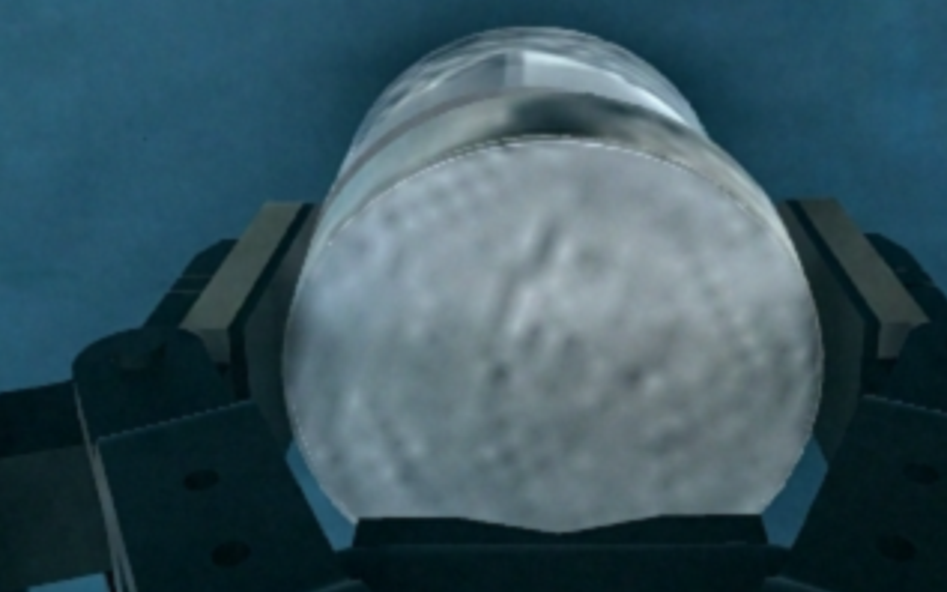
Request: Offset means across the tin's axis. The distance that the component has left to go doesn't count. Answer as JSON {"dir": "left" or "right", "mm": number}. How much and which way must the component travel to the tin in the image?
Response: {"dir": "left", "mm": 2}
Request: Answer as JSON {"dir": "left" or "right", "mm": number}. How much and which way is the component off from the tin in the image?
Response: {"dir": "right", "mm": 2}
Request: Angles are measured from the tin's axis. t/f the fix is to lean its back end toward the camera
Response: true
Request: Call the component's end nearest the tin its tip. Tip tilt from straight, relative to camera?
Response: 3° toward the camera.
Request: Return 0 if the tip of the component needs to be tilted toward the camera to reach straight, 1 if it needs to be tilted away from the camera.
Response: 1
